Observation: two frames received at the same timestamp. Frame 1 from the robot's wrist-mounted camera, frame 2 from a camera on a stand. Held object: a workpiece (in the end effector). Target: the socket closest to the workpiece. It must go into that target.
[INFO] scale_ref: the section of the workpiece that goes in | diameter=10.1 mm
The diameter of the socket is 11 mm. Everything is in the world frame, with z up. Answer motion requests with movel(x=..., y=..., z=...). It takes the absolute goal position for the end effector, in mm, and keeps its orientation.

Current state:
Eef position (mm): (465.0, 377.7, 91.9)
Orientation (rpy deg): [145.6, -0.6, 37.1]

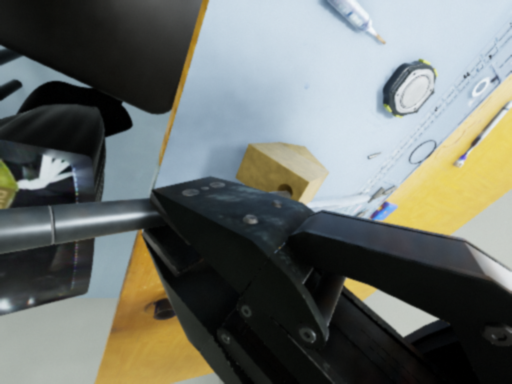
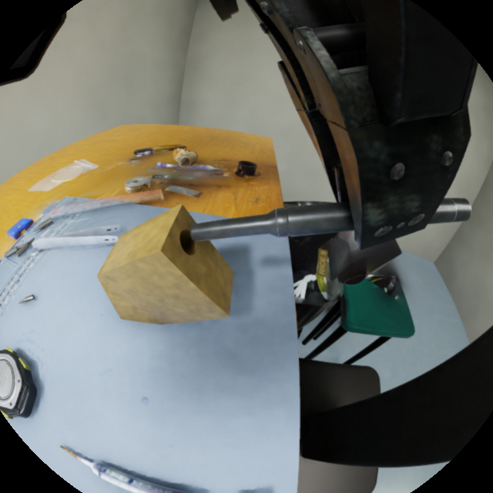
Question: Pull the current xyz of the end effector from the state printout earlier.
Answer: (465.0, 377.7, 91.9)
